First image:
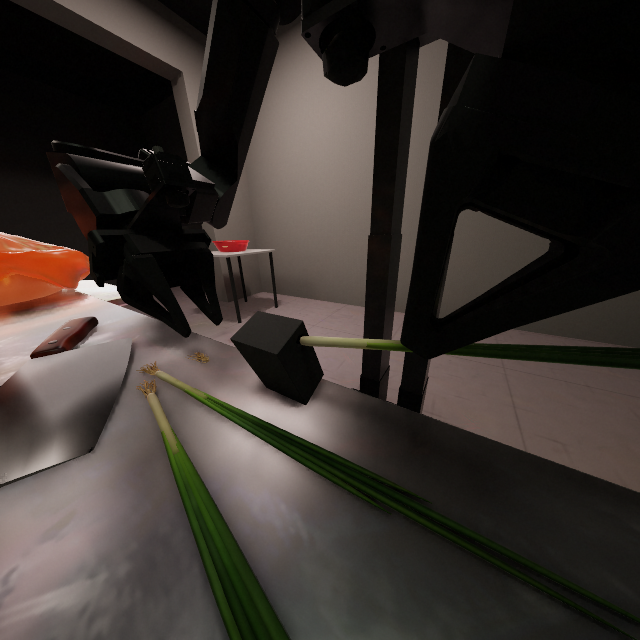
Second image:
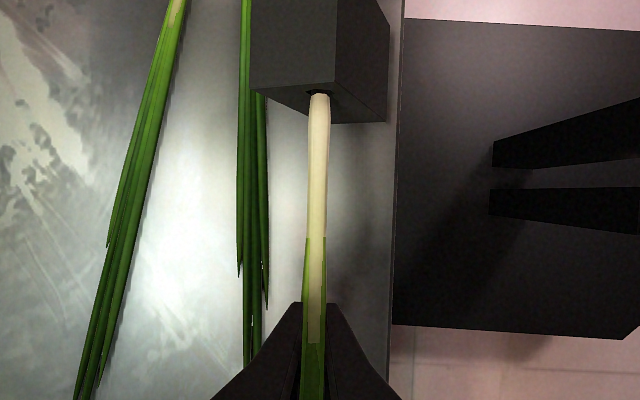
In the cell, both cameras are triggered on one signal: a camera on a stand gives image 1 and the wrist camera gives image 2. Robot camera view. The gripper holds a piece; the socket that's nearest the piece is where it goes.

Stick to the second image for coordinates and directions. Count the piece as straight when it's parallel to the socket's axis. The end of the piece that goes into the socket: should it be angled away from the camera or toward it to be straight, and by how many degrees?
Toward the camera, 10.8°
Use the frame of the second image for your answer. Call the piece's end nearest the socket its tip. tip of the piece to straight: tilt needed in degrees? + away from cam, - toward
-10.8°
